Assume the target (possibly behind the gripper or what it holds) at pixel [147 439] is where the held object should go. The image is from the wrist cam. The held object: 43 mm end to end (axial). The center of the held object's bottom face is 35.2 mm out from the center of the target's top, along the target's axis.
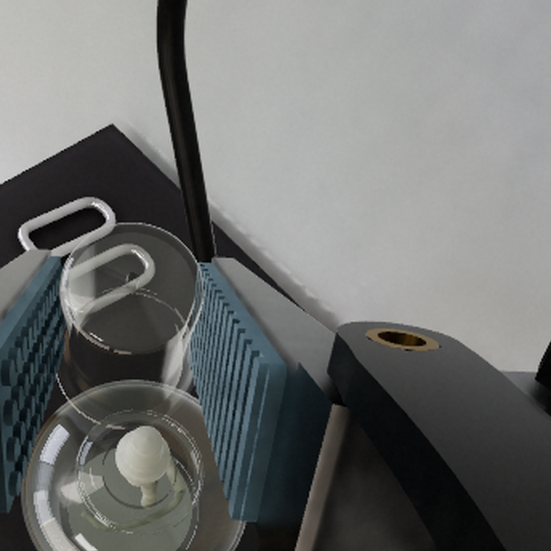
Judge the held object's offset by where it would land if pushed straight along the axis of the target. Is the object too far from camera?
Yes
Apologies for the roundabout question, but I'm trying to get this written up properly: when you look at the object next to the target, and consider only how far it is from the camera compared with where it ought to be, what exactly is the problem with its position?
It's too far from the camera
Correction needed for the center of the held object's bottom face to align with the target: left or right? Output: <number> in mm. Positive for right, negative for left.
9
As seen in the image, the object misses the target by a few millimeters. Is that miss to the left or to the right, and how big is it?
To the left, 9 mm
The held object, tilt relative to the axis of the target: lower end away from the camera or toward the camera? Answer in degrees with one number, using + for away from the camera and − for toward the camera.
9
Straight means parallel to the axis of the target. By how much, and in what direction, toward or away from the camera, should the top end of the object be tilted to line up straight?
9° away from the camera
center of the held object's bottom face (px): [126, 359]
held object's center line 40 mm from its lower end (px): [131, 285]
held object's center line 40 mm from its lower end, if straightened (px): [136, 251]
